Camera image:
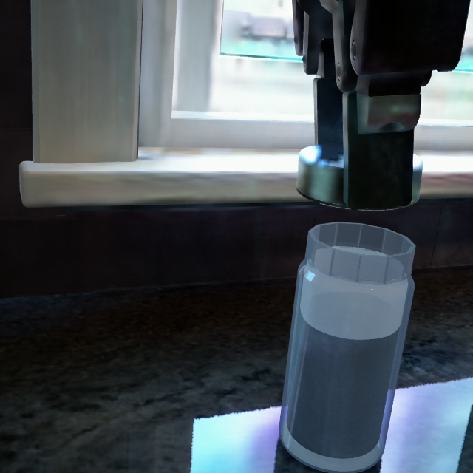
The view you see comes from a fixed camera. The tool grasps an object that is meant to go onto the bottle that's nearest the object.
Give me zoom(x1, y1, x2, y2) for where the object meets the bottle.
zoom(250, 110, 450, 310)
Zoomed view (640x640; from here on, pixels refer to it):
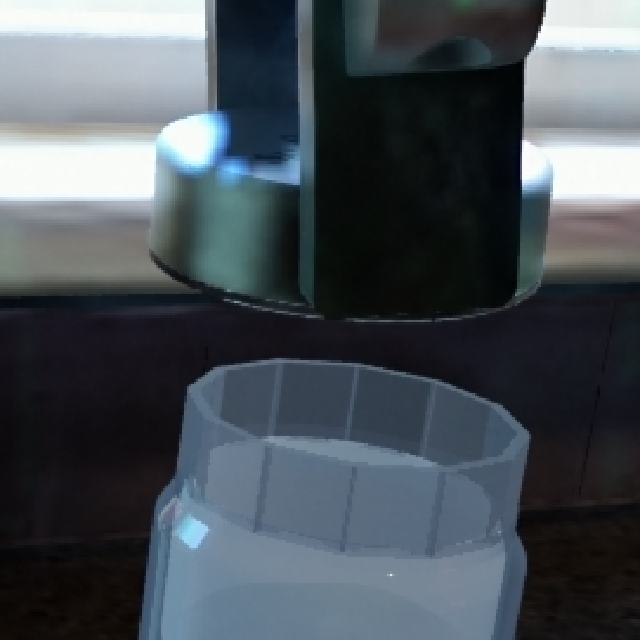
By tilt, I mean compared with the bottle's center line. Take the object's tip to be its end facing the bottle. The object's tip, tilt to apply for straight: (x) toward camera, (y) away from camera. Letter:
x
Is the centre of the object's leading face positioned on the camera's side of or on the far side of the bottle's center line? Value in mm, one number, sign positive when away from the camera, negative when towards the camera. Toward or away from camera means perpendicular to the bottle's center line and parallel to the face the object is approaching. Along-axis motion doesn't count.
7.3
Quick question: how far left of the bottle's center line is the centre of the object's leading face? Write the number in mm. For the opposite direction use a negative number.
4.2
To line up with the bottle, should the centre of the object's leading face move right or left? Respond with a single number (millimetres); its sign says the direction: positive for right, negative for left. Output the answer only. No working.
4.2
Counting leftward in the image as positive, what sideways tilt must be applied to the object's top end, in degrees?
-3°
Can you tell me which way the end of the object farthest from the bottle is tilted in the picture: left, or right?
Left
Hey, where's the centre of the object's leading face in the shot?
[341, 263]
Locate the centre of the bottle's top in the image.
[356, 411]
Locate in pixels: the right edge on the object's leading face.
[541, 280]
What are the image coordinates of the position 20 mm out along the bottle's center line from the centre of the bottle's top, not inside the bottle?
[382, 240]
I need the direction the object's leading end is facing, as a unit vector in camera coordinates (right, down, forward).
[-0.03, 0.94, 0.35]
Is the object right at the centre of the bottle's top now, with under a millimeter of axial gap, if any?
no
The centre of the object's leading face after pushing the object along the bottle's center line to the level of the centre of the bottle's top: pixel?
[323, 387]
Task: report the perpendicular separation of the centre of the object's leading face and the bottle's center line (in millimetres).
8.4
